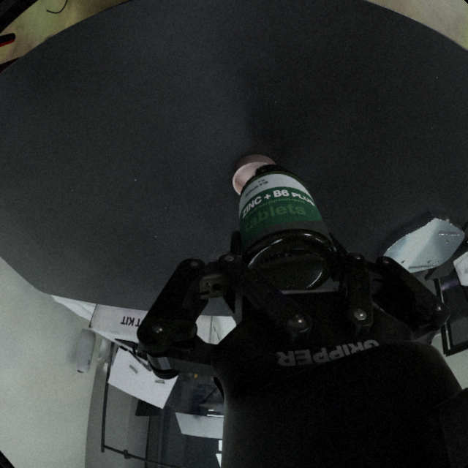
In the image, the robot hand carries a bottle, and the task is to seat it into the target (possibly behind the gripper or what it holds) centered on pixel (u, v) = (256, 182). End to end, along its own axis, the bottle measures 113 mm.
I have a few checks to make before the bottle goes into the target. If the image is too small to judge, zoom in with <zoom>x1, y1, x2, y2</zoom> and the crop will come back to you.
<zoom>180, 140, 390, 350</zoom>
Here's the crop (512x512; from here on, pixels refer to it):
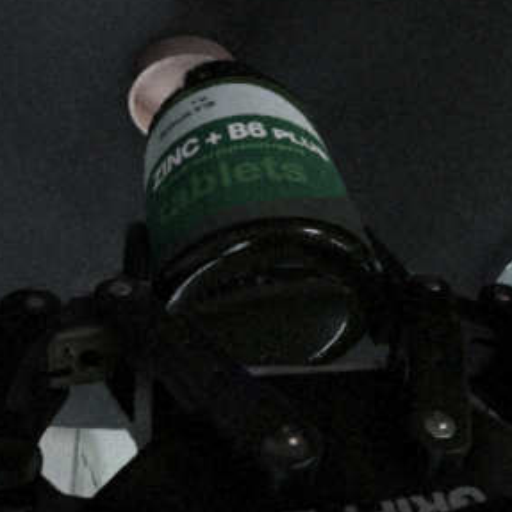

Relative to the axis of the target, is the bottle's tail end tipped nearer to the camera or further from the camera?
nearer

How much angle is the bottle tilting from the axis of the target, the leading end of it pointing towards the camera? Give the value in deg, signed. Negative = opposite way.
-9

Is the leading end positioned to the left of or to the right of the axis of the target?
right

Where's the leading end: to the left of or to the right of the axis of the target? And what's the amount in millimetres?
right, 15 mm

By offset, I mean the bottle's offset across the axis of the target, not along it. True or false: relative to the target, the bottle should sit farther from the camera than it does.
True

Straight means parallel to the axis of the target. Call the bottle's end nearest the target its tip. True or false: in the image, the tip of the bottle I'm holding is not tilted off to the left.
False
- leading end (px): (221, 112)
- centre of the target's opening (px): (187, 104)
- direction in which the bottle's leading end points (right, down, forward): [0.02, -0.65, 0.76]
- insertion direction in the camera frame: [0.04, -0.76, 0.65]
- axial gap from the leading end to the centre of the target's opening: 21 mm
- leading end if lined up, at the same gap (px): (189, 134)
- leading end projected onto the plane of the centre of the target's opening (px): (217, 83)
